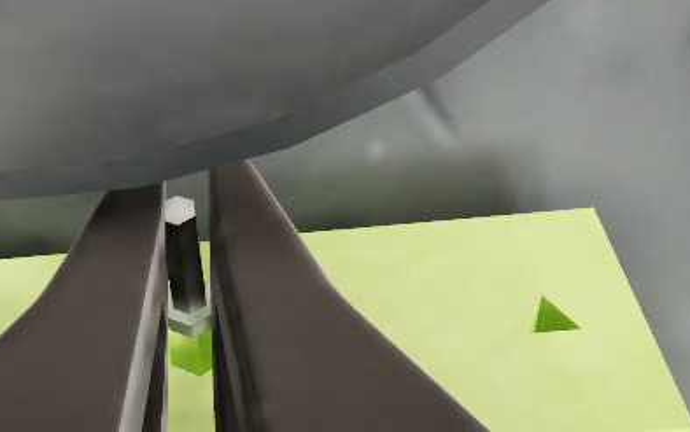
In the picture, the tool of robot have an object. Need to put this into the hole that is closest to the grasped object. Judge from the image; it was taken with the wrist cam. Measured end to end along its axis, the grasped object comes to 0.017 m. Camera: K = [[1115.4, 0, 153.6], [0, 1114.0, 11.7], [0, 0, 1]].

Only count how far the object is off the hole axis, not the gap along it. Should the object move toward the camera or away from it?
away
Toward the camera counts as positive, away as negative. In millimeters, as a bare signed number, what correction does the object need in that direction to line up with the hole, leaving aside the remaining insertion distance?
-3
